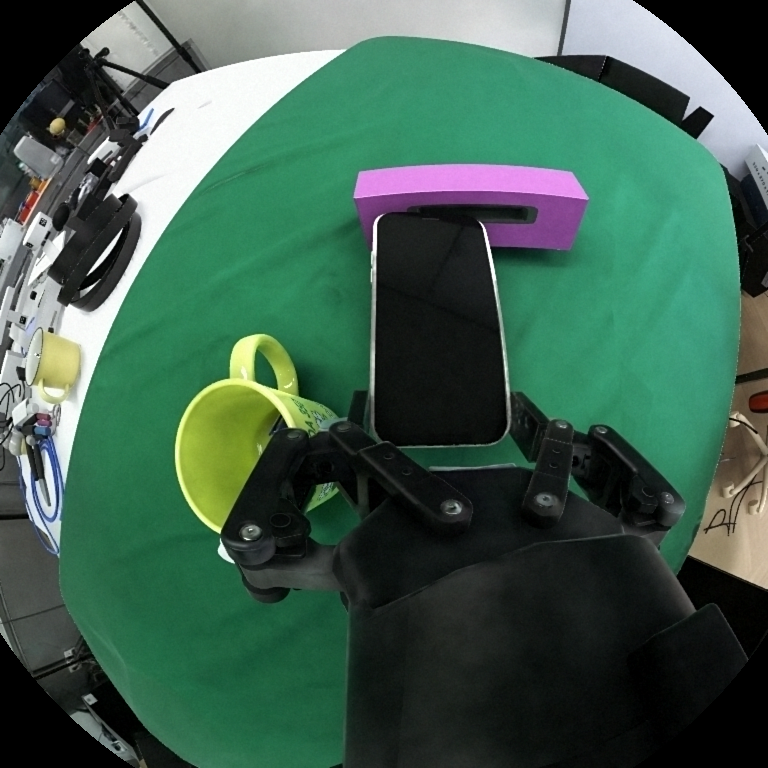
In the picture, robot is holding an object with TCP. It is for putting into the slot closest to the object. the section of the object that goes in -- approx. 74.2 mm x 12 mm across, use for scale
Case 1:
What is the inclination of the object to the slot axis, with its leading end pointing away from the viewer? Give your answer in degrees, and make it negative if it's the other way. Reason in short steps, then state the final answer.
If it were straight, the object would be seen about 38° from end-on
It's seen about 47° from end-on
Its back end leans 47 - 38 = 9° away from the viewer, so its leading end points toward the viewer
Answer: -9
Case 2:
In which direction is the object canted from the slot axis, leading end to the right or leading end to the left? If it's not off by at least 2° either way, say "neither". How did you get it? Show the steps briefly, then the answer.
Leading end at (429, 216)
50 mm back along its center line: (434, 276)
If it were straight, that would be at (432, 269)
The difference has a component of 0.2 px to the right
At about 1.69 px/mm, that's 0.2 / 1.69 = 0.1 mm
Its back end leans asin(0.1 / 50) = 0° that way
Answer: neither
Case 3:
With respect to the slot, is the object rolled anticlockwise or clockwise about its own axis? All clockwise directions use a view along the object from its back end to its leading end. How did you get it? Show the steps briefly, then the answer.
Across its leading end, its midline runs from (385, 215) to (471, 219)
Matched to the slot, that would run from (386, 220) to (471, 215)
So it's rolled about 9° clockwise
Answer: Clockwise
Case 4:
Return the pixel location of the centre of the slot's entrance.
(473, 213)
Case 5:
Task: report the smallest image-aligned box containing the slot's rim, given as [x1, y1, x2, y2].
[417, 205, 528, 222]
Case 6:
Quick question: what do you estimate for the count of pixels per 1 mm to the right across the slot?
1.4
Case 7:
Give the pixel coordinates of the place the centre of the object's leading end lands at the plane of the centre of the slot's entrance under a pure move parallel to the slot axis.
(429, 215)
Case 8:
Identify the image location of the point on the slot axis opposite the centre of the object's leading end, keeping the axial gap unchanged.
(474, 215)
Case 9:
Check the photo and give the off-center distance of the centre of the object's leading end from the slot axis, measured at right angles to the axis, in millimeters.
30.7
